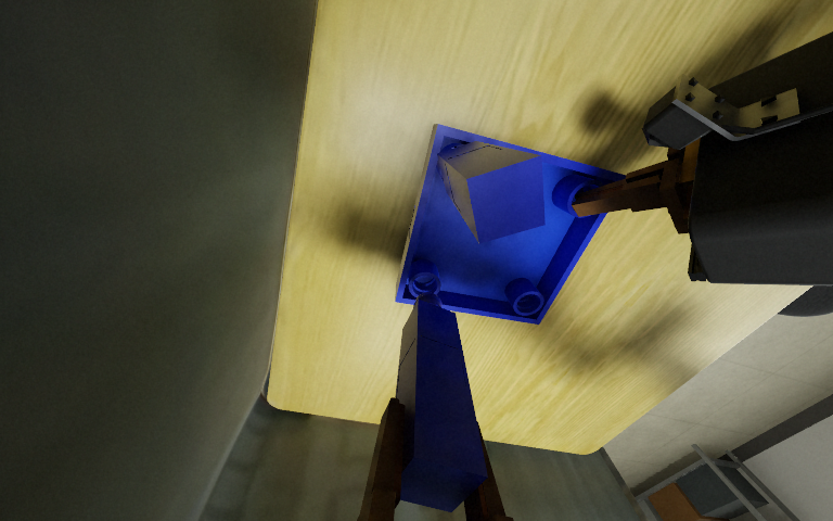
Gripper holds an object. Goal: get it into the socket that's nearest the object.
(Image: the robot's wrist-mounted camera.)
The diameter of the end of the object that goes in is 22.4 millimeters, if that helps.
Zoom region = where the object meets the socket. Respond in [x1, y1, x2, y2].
[350, 230, 520, 400]
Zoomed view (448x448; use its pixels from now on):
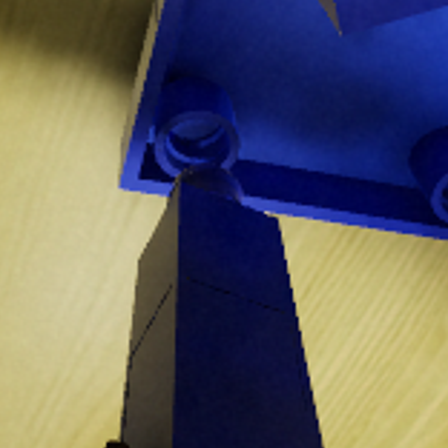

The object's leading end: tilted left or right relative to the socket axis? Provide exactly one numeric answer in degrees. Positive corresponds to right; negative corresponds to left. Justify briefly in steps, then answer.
Leading end at [205, 189]
50 mm back along its center line: [209, 305]
If it were straight, that would be at [222, 315]
The difference has a component of 11.8 px left
At about 4.08 px/mm, that's 11.8 / 4.08 = 2.9 mm
Its back end leans asin(2.9 / 50) = 3° that way, so its leading end points right
Answer: 3

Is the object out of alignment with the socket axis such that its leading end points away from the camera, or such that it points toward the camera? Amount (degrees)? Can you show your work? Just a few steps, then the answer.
If it were straight, the object would be seen about 38° from end-on
It's seen about 34° from end-on
Its back end leans 38 - 34 = 4° toward the camera, so its leading end points away from the camera
Answer: 4 degrees away

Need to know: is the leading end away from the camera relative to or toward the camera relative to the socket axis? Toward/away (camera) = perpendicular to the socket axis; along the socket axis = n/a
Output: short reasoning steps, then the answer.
Leading end at [205, 189], socket at [197, 147]
Gap along the axis ≈ 34.8 mm
Pushed straight in, it lands at [196, 128]
Its miss has a component of 18.3 px toward the camera
Scale that way ≈ 2.29 px/mm
Offset = 18.3 / 2.29 = 8.0 mm
Answer: toward
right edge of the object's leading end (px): [237, 186]
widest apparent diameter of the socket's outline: 67 px
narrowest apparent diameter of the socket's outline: 55 px
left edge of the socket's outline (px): [163, 151]
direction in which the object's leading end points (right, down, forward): [0.02, -0.42, 0.91]
